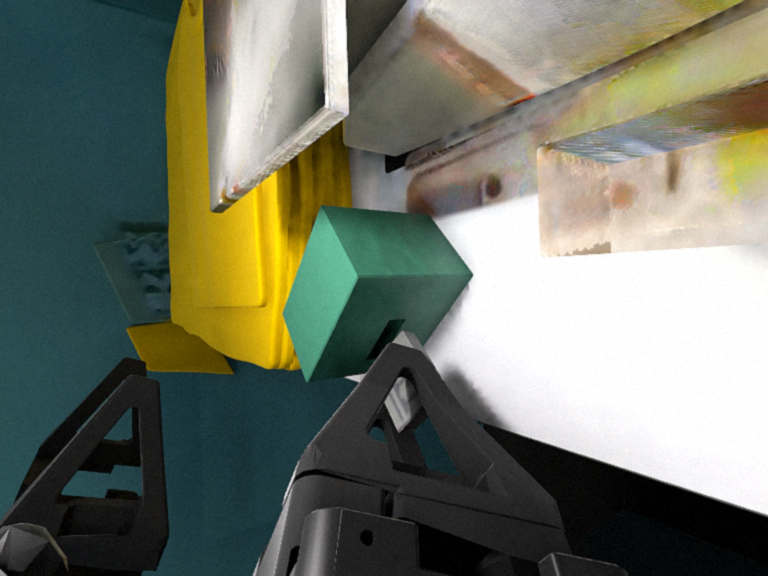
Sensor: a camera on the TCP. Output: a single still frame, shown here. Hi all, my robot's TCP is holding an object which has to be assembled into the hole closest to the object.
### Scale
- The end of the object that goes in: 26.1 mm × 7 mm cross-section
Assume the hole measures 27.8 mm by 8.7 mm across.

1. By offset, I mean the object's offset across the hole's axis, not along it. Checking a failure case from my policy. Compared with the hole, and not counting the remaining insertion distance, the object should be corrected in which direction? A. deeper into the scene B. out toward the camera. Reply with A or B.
B
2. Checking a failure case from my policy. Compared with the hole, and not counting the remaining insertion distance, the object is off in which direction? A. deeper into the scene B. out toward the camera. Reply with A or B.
A
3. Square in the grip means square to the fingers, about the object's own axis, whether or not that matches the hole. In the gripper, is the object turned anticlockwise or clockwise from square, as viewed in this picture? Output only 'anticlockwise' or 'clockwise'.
clockwise
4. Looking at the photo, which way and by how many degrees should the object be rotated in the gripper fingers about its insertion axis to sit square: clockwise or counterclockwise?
counterclockwise, 16°
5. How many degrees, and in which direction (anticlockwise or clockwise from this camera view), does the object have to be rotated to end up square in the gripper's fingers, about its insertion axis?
16°, anticlockwise
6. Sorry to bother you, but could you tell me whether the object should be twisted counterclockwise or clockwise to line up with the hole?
Counterclockwise
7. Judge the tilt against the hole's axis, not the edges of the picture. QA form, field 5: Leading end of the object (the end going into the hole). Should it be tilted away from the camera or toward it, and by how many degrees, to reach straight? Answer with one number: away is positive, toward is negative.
-6°
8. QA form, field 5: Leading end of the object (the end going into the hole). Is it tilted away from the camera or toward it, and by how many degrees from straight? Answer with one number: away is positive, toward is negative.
6°
